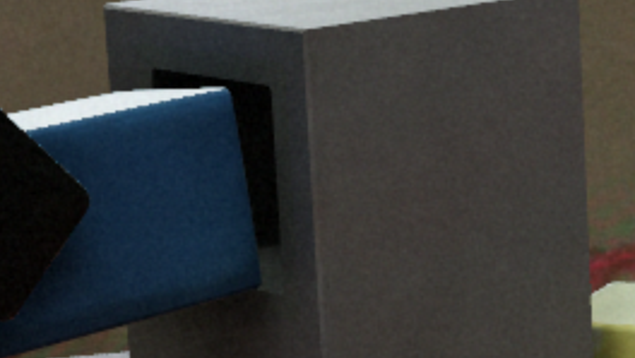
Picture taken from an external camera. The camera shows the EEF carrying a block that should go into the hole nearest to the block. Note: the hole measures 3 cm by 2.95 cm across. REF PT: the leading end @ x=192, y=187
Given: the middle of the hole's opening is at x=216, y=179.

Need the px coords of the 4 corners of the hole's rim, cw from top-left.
x=151, y=67, x=270, y=85, x=283, y=295, x=165, y=268
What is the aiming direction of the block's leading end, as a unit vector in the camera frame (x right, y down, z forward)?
[0.72, -0.20, 0.66]
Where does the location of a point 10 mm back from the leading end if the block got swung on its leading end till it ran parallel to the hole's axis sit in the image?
x=134, y=198
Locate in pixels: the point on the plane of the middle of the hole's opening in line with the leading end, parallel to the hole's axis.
x=215, y=182
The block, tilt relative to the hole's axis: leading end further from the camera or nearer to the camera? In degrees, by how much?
Further, 1 degree
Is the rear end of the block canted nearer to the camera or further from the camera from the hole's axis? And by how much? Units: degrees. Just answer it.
Nearer, 1 degree
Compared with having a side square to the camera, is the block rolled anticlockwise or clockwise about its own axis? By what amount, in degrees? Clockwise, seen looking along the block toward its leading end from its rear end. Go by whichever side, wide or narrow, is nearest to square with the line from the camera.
Clockwise, 8 degrees
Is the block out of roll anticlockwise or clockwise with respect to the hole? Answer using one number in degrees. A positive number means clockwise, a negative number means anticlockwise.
-6
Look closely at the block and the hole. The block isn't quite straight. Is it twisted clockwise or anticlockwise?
anticlockwise
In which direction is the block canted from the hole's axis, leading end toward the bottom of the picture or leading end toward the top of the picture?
Up
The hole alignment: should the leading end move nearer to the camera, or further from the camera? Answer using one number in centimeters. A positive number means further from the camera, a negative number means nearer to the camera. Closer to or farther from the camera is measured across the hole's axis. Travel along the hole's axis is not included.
-0.04
